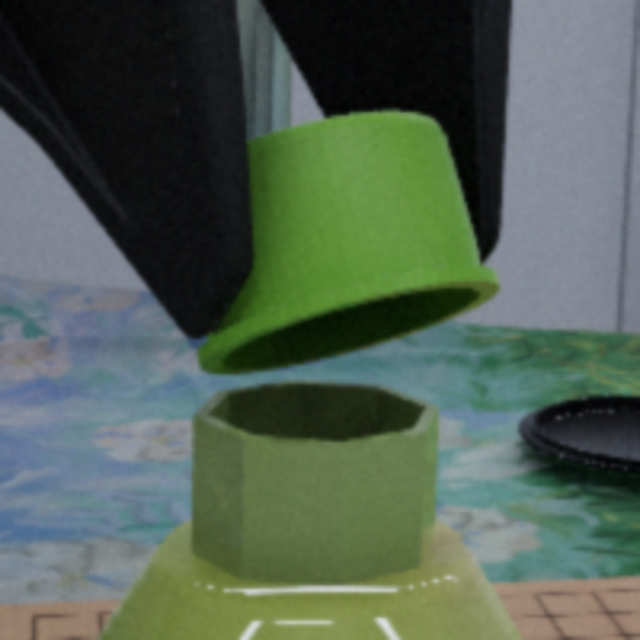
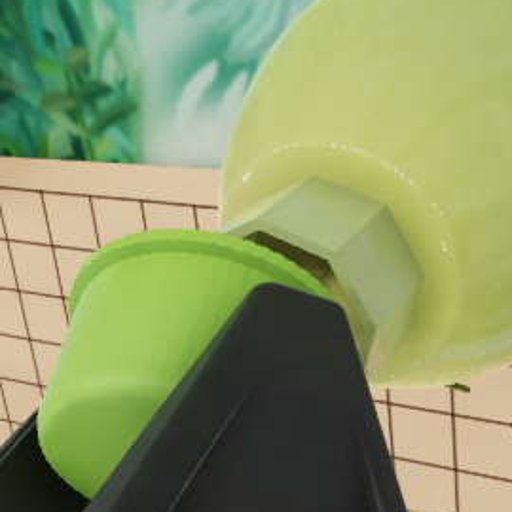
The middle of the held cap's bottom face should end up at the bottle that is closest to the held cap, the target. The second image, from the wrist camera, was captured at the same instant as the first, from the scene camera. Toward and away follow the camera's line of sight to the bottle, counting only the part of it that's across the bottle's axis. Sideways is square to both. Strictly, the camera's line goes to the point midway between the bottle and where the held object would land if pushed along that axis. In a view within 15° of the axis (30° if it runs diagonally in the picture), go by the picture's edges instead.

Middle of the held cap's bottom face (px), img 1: [352, 329]
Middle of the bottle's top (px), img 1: [318, 410]
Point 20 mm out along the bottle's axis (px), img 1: [322, 229]
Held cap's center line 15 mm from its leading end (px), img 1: [316, 196]
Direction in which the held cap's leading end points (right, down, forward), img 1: [0.28, 0.95, -0.15]
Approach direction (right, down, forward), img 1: [-0.05, 0.98, 0.20]
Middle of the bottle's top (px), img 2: [275, 321]
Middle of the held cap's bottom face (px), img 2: [209, 327]
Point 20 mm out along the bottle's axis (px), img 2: [189, 400]
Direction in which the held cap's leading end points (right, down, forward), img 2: [0.21, -0.76, 0.61]
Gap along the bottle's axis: 10 mm
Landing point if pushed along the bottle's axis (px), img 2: [251, 292]
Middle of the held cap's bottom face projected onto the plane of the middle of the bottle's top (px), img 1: [349, 418]
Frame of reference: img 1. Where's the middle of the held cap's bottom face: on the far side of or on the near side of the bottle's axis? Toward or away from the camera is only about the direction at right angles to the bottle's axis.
Near side
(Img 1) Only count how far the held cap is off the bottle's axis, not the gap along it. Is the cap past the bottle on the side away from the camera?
No
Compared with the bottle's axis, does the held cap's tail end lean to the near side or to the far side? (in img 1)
Far side
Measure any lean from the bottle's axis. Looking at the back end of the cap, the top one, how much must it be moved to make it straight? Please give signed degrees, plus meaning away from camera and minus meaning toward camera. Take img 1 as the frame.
-23°
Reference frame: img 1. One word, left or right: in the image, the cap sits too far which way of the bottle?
right
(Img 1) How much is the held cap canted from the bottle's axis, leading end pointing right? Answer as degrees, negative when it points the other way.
+16
